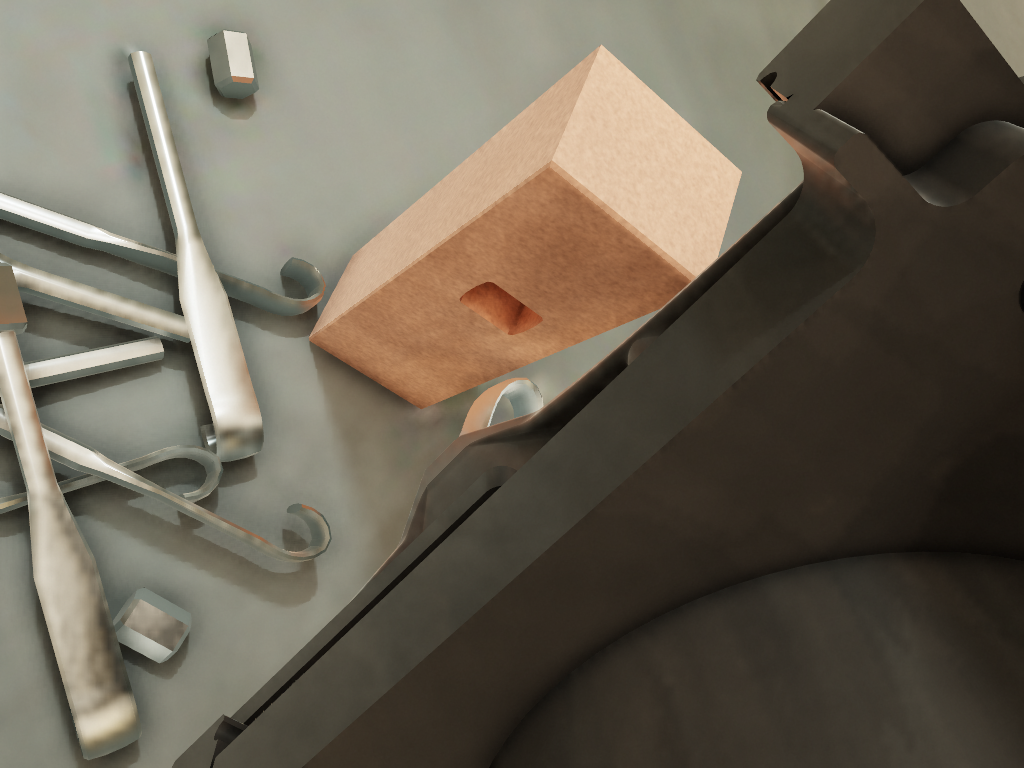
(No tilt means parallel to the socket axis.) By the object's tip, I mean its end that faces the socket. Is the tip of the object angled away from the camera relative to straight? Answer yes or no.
yes
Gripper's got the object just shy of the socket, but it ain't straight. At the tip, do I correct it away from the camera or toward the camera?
Toward
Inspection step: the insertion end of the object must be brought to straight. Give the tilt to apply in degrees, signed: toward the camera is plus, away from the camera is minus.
3°
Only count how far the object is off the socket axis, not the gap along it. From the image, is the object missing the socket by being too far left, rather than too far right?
No
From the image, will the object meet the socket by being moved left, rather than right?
Yes
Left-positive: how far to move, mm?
10 mm
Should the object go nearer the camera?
Yes
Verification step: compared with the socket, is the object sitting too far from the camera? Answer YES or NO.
YES
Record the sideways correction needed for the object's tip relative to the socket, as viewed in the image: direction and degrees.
Left, 3°
